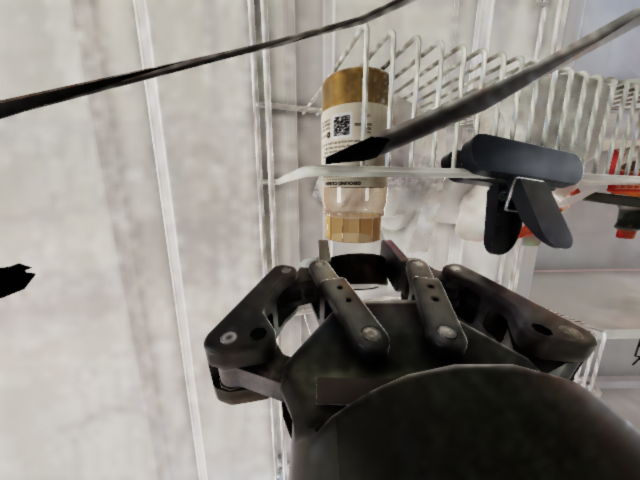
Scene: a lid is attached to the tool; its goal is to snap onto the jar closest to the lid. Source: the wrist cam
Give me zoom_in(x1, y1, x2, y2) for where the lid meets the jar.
zoom_in(270, 190, 390, 310)
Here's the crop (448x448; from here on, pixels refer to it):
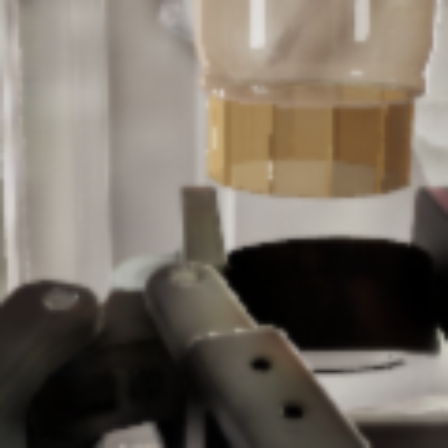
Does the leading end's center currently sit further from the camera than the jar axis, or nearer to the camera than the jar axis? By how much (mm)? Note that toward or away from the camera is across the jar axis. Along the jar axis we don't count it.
Can't tell exactly from this view: probably between 3 mm nearer and 12 mm further. A closer look or another angle would help.
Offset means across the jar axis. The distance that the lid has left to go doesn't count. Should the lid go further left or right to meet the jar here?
left
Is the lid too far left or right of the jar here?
right
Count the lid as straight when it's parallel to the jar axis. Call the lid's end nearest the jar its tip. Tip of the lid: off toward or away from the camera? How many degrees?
Away, 30°
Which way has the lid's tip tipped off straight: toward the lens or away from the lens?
Away from the lens, by 30°.
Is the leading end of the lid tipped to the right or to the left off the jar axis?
Left
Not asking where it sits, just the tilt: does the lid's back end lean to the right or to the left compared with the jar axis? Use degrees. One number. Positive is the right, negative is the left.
5
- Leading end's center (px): (317, 265)
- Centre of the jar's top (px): (308, 176)
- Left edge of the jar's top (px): (209, 173)
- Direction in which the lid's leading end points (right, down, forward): [0.00, -0.95, 0.32]
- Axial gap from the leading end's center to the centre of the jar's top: 19 mm
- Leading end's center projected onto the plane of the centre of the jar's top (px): (321, 173)
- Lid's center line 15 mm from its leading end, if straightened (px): (315, 335)
